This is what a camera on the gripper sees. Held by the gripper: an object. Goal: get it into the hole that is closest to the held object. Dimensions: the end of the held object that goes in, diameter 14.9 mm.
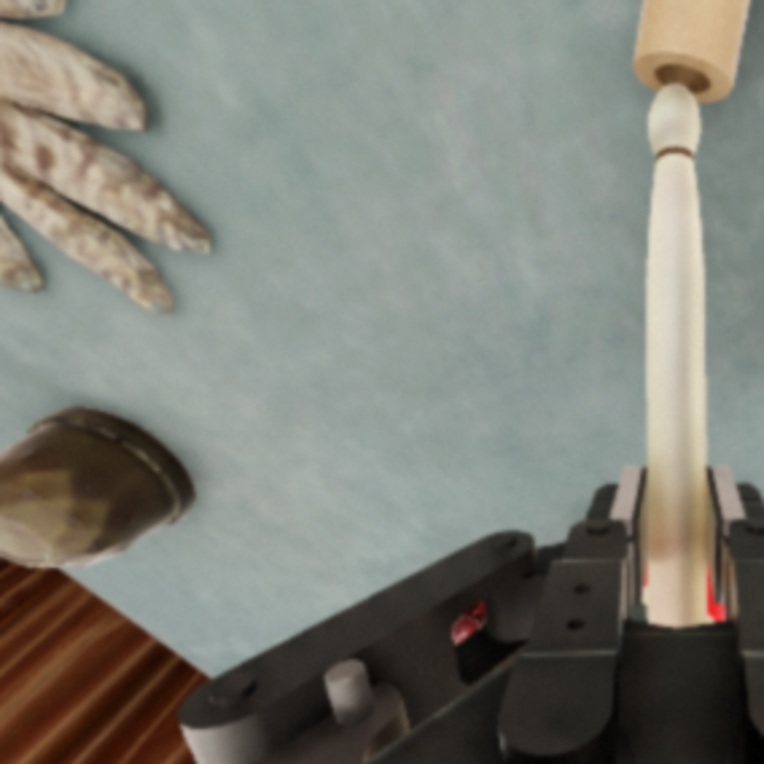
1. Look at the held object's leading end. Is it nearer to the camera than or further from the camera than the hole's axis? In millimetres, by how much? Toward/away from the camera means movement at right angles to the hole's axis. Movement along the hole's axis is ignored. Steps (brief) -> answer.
Leading end at (674, 88), hole at (682, 79)
Gap along the axis ≈ 1.6 mm
Pushed straight in, it lands at (675, 82)
Its miss has a component of 4.9 px further from the camera
Scale that way ≈ 1.6 px/mm
Offset = 4.9 / 1.6 = 3.1 mm
So: further, 3.1 mm
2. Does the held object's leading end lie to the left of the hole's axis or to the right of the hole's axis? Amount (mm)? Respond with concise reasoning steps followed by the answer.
Leading end at (674, 88), hole at (682, 79)
Gap along the axis ≈ 1.6 mm
Pushed straight in, it lands at (675, 82)
Its miss has a component of 6.8 px to the left
Scale that way ≈ 3.49 px/mm
Offset = 6.8 / 3.49 = 1.9 mm
So: left, 1.9 mm
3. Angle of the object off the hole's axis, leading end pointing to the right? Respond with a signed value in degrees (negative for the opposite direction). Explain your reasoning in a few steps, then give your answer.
Leading end at (674, 88)
50 mm back along its center line: (675, 254)
If it were straight, that would be at (642, 268)
The difference has a component of 28.7 px to the right
At about 3.35 px/mm, that's 28.7 / 3.35 = 8.6 mm
Its back end leans asin(8.6 / 50) = 10° that way, so its leading end points to the left
So: -10
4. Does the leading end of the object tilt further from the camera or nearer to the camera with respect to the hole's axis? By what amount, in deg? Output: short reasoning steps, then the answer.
If it were straight, the object would be seen about 69° from end-on
It's seen about 50° from end-on
Its back end leans 69 - 50 = 19° nearer to the camera, so its leading end points further from the camera
So: further, 19°
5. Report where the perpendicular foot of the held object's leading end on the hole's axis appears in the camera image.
(681, 85)
